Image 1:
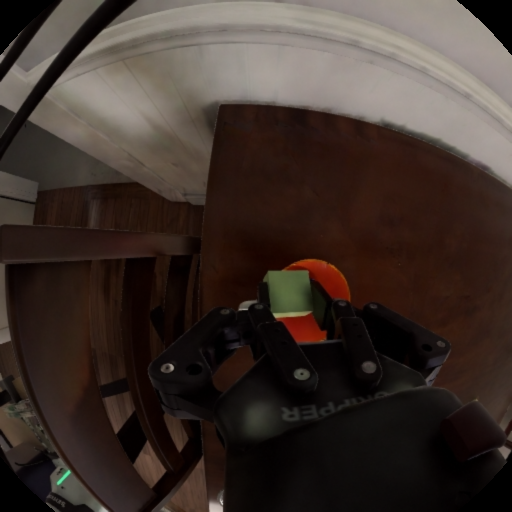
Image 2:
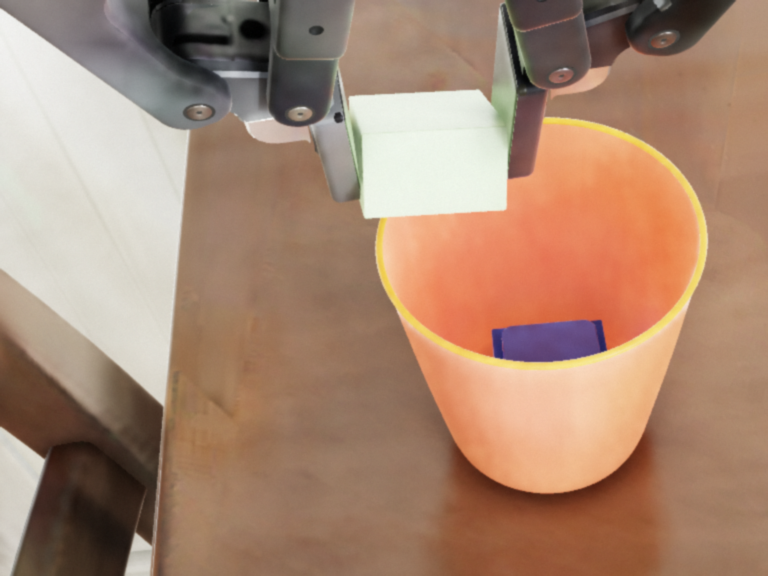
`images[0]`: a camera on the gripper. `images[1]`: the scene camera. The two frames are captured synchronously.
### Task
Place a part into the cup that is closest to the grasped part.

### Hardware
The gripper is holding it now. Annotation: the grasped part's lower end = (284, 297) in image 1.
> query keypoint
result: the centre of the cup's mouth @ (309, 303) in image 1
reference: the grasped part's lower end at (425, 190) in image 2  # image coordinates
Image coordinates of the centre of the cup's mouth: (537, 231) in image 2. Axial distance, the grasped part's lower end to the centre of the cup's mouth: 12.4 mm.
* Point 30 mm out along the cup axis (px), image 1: (318, 312)
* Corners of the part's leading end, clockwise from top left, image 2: (351, 172), (478, 165), (506, 210), (364, 219)
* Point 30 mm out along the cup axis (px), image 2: (532, 141)
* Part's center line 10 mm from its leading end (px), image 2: (424, 149)
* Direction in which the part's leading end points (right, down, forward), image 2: [0.02, 0.91, 0.42]
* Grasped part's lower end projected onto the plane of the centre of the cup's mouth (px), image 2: (431, 225)
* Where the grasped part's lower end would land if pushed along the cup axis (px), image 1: (282, 294)
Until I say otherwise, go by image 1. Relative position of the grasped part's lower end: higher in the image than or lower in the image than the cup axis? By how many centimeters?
0.8 cm higher
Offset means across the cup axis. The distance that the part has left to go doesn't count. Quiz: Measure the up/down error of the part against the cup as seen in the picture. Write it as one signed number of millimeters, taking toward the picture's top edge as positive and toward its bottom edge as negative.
+8 mm
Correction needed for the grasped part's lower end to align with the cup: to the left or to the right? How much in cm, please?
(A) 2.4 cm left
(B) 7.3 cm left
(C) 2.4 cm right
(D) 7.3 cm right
C
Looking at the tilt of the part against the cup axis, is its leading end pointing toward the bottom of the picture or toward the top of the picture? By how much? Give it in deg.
26° down
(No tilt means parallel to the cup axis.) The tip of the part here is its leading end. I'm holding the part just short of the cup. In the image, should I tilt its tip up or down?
Up
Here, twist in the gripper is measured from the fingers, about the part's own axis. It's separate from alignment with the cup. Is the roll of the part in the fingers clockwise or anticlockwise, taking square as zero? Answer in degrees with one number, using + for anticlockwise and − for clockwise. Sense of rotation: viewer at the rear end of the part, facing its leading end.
4
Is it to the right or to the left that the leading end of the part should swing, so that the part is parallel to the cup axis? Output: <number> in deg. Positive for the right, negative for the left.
9
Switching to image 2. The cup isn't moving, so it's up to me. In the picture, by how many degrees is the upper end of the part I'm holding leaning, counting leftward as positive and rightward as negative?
-7°
